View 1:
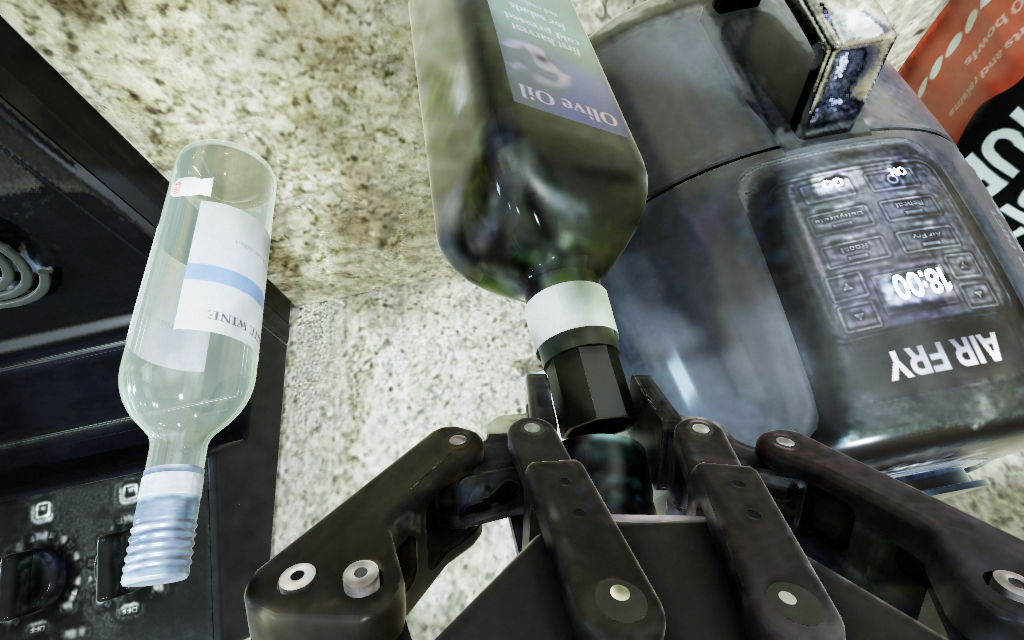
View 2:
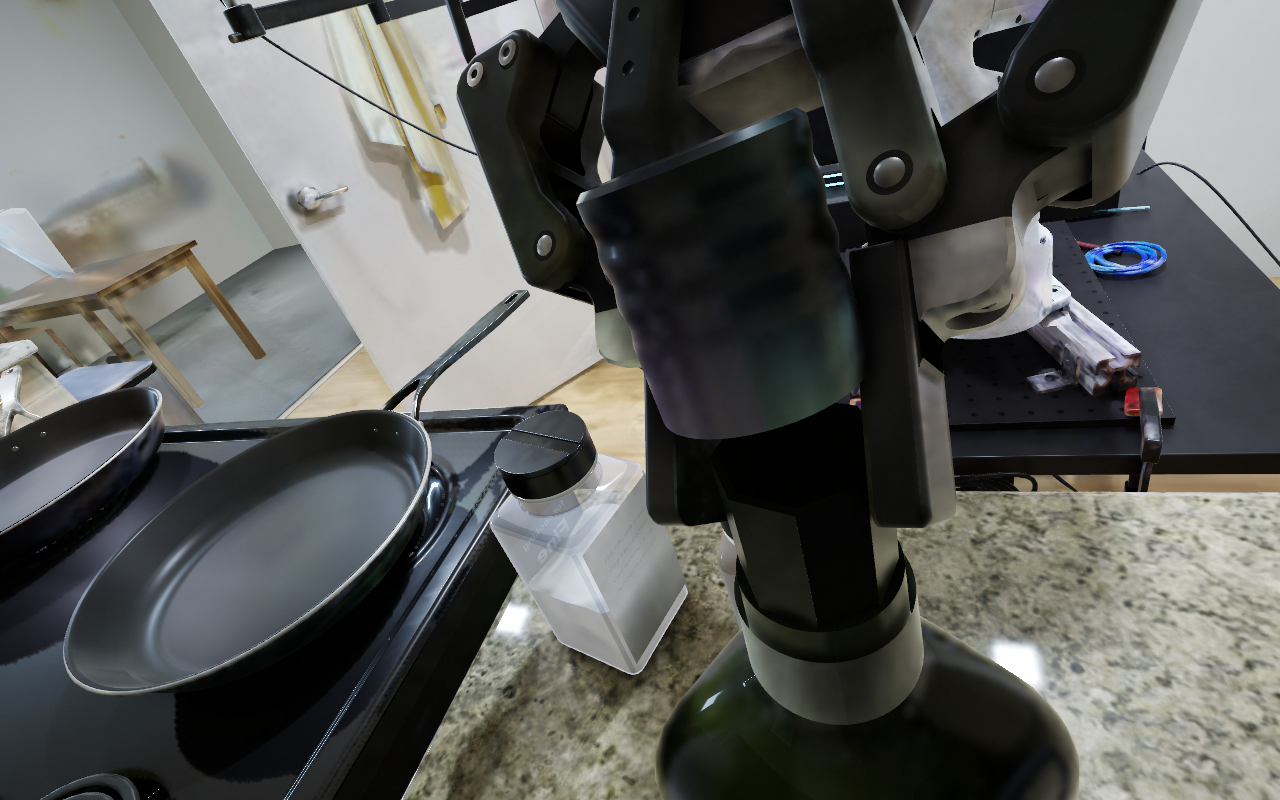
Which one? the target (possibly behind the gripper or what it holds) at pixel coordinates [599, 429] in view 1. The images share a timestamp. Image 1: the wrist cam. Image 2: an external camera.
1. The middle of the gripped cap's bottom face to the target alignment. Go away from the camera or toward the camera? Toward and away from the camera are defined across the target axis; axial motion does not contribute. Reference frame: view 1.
Away

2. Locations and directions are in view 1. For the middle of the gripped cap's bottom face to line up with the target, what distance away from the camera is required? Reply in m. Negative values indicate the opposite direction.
0.0047
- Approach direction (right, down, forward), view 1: [-0.17, -0.85, 0.50]

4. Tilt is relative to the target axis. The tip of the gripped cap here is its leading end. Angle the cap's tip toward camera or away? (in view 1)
toward

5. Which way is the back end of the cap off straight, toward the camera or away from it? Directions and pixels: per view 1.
Toward the camera, by 12°.
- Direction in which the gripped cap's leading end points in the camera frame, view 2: [0.35, 0.87, 0.33]

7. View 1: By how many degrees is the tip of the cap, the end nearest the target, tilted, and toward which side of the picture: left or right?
8° to the right
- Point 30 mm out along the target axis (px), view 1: [625, 526]
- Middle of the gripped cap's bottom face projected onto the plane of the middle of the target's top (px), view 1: [588, 428]
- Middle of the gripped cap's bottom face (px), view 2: [761, 384]
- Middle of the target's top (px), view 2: [794, 450]
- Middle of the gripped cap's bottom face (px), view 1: [595, 456]
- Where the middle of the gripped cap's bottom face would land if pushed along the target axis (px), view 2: [772, 432]
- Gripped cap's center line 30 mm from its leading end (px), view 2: [695, 182]

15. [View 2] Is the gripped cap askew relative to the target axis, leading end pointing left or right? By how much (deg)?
Right, 6 degrees
